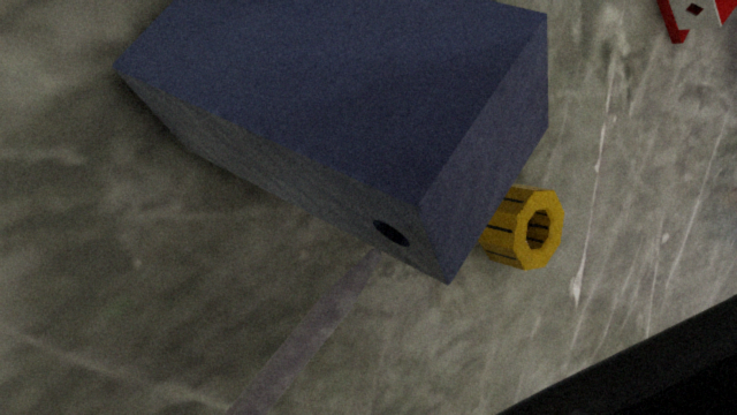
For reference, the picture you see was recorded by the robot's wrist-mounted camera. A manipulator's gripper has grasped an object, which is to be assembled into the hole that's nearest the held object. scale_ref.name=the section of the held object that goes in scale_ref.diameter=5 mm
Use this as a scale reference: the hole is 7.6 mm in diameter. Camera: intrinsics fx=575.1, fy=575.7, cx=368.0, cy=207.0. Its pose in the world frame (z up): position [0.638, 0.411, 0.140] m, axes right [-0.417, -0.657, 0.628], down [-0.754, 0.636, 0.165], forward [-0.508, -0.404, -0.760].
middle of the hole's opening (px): (391, 233)
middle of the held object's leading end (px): (379, 250)
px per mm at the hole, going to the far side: 1.6
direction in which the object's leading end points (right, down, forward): [0.62, -0.73, 0.29]
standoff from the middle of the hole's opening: 4 mm
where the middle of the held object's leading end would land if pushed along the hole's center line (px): (392, 231)
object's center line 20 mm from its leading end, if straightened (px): (310, 351)
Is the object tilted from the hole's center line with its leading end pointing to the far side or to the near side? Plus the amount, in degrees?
1° to the far side
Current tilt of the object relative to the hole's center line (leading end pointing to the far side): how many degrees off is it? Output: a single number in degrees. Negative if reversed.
1
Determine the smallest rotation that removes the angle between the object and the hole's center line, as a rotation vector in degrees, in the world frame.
[3, 1, 4]
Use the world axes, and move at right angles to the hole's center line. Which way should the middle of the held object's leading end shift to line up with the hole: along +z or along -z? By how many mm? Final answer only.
1 mm -z
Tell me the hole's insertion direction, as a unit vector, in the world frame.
[0.21, -0.98, 0.00]
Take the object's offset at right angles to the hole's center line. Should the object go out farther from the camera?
Yes
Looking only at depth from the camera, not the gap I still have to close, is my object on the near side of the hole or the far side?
It's on the near side.
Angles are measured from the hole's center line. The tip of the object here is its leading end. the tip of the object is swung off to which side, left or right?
right
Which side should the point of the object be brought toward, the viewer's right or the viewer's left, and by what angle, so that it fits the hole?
The viewer's left, 5°
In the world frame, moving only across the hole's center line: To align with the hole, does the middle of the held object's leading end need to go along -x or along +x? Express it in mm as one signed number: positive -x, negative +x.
1
